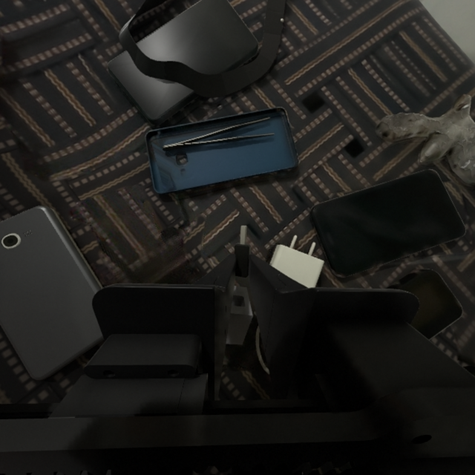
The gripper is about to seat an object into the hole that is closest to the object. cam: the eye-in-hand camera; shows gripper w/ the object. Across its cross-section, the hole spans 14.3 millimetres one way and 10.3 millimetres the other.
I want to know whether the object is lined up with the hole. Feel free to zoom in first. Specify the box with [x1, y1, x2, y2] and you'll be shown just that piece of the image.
[180, 220, 300, 340]
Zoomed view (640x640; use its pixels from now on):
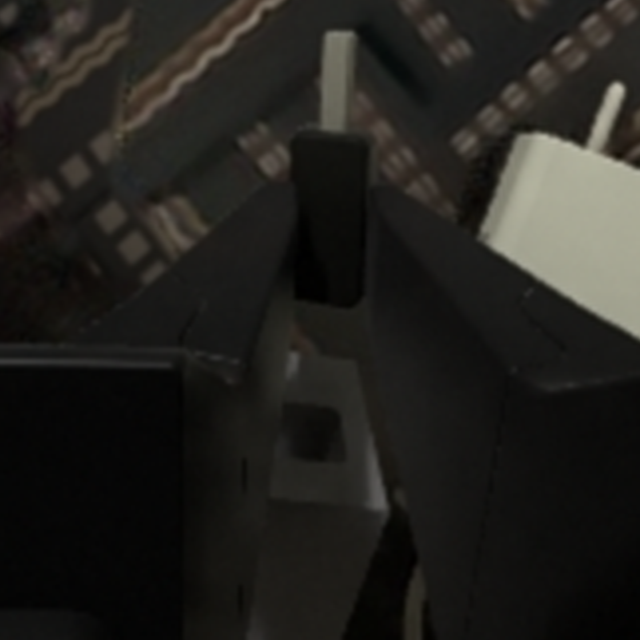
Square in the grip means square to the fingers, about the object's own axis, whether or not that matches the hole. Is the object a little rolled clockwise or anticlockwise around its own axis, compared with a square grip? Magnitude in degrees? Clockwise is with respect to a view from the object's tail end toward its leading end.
Clockwise, 21°
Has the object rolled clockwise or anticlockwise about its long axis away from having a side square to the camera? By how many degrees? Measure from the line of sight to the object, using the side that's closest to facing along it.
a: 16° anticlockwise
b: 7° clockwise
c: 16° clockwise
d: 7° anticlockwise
c
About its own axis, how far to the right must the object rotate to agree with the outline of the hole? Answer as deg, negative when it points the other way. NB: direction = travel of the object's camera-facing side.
+25
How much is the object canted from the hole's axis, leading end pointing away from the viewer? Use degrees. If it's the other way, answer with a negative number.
-11
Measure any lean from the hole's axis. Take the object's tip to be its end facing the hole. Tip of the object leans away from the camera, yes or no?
No
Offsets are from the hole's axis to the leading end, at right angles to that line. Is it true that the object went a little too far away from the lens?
Yes
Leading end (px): (326,297)
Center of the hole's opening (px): (293,429)
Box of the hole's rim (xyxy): [242, 396, 349, 465]
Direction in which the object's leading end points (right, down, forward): [-0.04, 0.99, 0.15]
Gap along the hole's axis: 16.8 mm
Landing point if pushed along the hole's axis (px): (298,390)
